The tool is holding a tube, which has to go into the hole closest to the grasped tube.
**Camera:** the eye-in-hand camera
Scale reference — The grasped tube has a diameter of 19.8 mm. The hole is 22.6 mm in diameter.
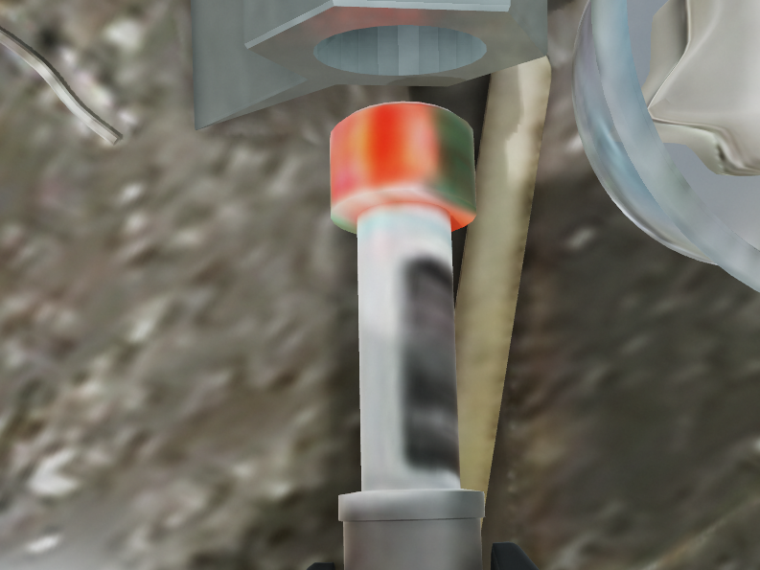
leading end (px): [401, 129]
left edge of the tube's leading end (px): [329, 131]
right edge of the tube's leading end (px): [473, 127]
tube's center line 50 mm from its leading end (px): [411, 492]
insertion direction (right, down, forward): [-0.02, -1.00, -0.06]
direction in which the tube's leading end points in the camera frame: [-0.03, -0.98, 0.18]
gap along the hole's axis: 8.8 mm
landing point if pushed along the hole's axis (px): [400, 65]
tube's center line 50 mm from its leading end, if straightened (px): [407, 484]
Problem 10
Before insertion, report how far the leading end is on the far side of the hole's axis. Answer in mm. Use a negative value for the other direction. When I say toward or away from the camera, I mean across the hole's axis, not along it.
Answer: 6.2
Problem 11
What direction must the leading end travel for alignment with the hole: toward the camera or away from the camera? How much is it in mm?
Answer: toward, 6.2 mm
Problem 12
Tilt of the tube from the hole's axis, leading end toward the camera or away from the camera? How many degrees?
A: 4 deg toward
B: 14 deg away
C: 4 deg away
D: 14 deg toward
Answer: B
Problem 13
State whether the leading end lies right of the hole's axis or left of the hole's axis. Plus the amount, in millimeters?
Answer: 0.0 mm
